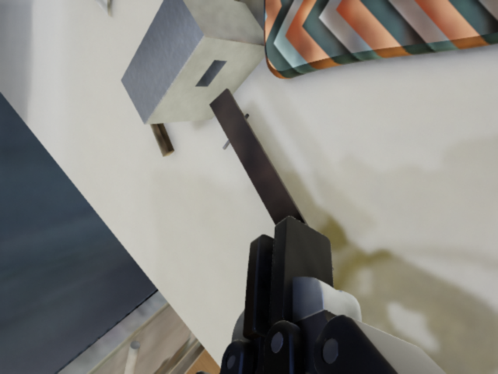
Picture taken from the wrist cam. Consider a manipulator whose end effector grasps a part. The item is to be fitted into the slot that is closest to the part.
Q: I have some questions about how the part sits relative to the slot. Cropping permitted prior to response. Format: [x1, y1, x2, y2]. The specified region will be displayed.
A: [140, 40, 280, 180]
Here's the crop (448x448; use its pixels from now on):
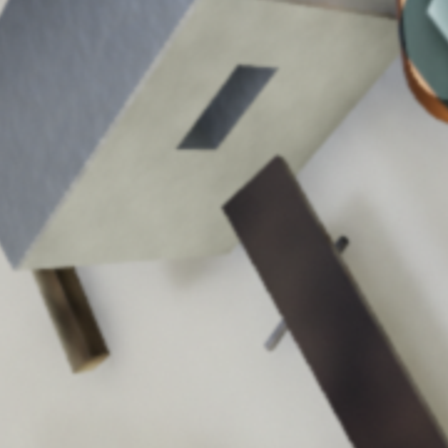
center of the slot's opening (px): x=226, y=109
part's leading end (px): x=251, y=181
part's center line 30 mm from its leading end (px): x=359, y=367
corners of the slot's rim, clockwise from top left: x=237, y=64, x=278, y=68, x=216, y=149, x=175, y=149
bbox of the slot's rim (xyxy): [175, 64, 278, 149]
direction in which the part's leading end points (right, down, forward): [-0.48, -0.85, 0.23]
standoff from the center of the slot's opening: 10.6 mm
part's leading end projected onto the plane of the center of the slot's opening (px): x=214, y=119
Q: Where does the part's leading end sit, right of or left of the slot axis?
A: left
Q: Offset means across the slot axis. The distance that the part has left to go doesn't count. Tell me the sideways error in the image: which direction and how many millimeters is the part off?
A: Left, 2.1 mm
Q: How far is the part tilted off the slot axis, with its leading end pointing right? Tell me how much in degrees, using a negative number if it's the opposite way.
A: 1
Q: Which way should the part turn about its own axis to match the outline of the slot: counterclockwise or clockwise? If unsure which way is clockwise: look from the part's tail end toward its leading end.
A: counterclockwise
